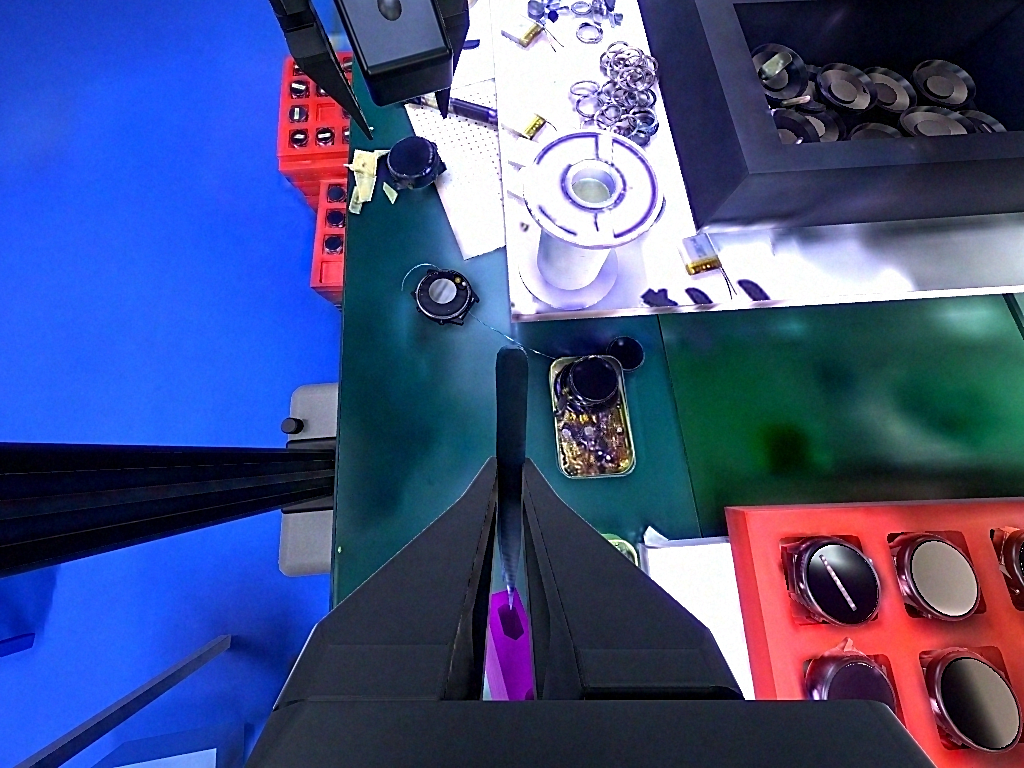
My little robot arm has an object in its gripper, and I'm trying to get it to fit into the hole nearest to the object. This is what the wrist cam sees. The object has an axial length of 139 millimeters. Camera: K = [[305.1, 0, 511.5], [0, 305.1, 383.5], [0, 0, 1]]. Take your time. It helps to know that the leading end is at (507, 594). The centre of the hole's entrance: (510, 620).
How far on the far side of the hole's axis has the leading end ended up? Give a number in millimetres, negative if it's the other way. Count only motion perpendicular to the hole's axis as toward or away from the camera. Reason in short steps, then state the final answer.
Leading end at (507, 594), hole at (510, 620)
Gap along the axis ≈ 10.1 mm
Pushed straight in, it lands at (506, 608)
Its miss has a component of 11.7 px away from the camera
Scale that way ≈ 1.97 px/mm
Offset = 11.7 / 1.97 = 5.9 mm
So: 5.9

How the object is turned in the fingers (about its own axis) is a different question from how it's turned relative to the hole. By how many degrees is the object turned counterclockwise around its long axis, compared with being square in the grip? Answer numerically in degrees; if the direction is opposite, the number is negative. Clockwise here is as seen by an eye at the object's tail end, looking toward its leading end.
17

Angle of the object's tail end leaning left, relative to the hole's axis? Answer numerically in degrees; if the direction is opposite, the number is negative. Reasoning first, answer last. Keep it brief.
Leading end at (507, 594)
50 mm back along its center line: (508, 537)
If it were straight, that would be at (510, 512)
The difference has a component of 0.4 px left
At about 2.25 px/mm, that's 0.4 / 2.25 = 0.2 mm
Its tail end leans asin(0.2 / 50) = 0° that way
So: 0

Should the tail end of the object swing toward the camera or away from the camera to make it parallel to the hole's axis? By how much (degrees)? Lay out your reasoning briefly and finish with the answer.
Leading end at (507, 594)
50 mm back along its center line: (508, 537)
If it were straight, that would be at (510, 512)
The difference has a component of 21.7 px toward the camera
At about 1.63 px/mm, that's 21.7 / 1.63 = 13.3 mm
Its tail end leans asin(13.3 / 50) = 15° that way, so its leading end points away from the camera
So: 15° away

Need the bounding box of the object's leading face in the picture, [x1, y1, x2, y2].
[502, 579, 512, 609]

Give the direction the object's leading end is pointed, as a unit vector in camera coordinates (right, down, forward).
[-0.02, 0.85, 0.53]
